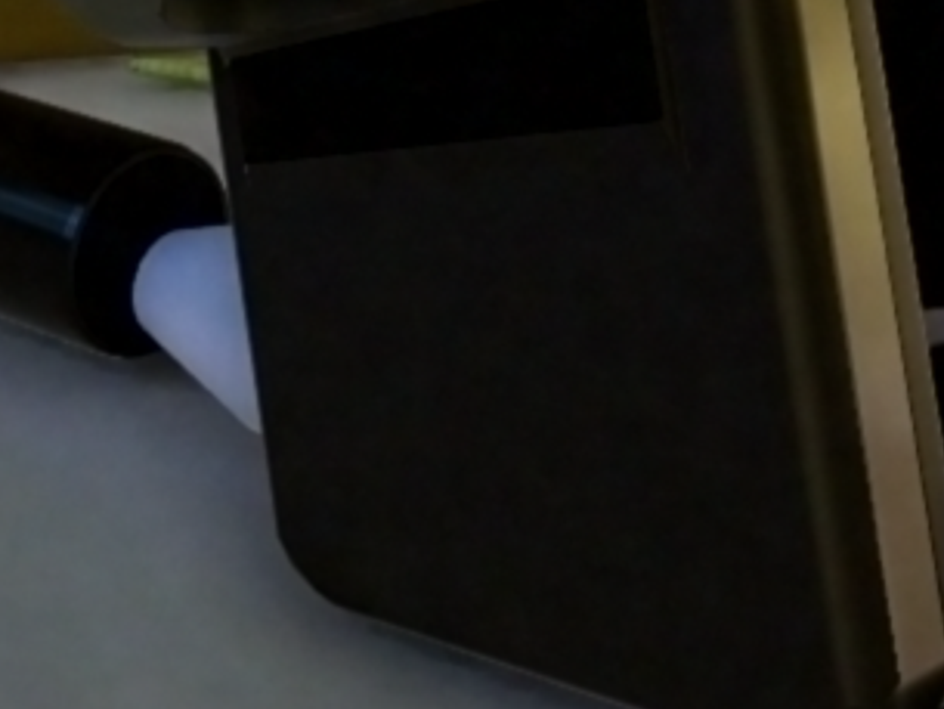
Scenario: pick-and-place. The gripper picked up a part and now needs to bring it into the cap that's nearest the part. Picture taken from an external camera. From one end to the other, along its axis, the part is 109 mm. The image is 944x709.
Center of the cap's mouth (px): [152, 254]
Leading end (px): [174, 283]
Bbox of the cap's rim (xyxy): [74, 155, 224, 349]
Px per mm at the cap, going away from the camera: 9.6
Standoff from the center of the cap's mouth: 2 mm
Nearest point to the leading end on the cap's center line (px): [170, 260]
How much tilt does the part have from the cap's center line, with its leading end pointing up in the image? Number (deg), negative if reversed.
-1
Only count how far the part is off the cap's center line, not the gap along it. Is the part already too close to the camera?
No
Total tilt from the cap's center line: 1°
